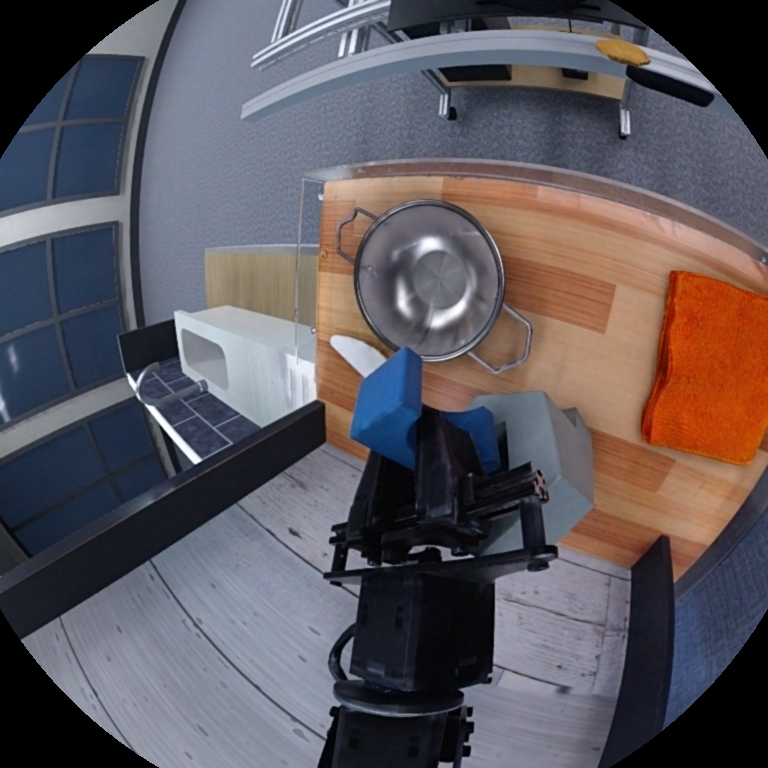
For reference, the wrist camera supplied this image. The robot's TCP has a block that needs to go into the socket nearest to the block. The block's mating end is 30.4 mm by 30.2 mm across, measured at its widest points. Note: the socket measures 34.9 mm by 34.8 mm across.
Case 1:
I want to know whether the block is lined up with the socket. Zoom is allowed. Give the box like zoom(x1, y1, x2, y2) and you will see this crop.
zoom(330, 340, 520, 530)
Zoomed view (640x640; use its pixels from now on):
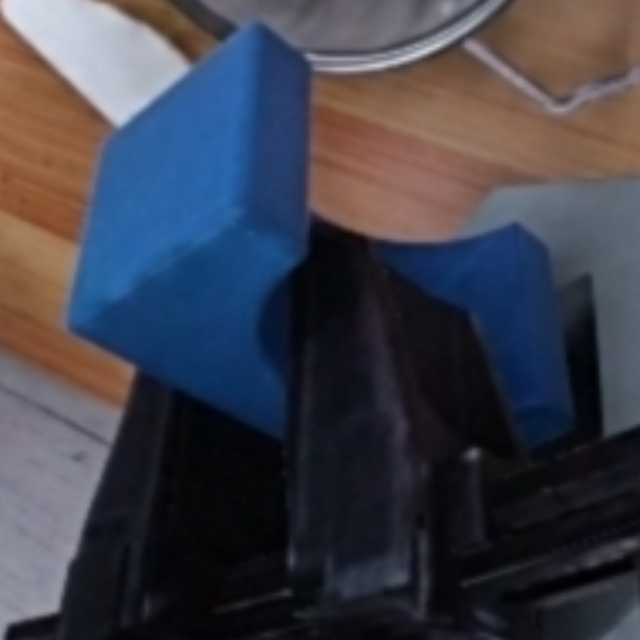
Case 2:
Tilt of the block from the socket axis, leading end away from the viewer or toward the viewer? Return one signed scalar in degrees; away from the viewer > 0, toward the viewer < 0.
6
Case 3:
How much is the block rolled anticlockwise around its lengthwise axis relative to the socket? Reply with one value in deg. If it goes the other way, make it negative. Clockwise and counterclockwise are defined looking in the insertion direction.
2
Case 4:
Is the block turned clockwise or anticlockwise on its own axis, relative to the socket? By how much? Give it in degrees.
Anticlockwise, 2 deg
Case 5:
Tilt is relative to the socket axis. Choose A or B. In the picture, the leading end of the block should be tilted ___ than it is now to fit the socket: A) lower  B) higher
A
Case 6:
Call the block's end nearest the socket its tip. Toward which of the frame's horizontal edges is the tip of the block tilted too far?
Toward the top edge
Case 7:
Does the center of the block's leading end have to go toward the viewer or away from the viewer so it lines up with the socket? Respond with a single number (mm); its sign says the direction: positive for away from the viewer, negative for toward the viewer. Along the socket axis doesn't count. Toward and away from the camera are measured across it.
-2.8
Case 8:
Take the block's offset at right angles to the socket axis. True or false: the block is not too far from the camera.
False
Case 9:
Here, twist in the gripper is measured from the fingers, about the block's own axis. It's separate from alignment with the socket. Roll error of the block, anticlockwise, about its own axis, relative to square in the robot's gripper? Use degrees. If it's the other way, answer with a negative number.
1
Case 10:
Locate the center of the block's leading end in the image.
(477, 375)
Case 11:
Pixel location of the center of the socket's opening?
(499, 414)
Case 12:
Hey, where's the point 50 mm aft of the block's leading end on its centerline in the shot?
(222, 207)
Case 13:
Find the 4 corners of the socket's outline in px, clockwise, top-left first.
(414, 361), (591, 270), (608, 481), (401, 555)
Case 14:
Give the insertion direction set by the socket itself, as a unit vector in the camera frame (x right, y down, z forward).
[0.77, 0.55, 0.33]
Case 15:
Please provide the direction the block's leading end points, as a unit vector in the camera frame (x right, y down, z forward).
[0.75, 0.51, 0.43]
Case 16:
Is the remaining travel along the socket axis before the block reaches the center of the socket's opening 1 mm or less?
No
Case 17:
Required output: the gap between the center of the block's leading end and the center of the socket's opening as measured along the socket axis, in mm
5.4 mm
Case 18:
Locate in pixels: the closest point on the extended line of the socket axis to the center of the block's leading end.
(476, 398)
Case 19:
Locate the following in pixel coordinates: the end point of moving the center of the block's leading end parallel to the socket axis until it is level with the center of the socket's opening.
(500, 391)
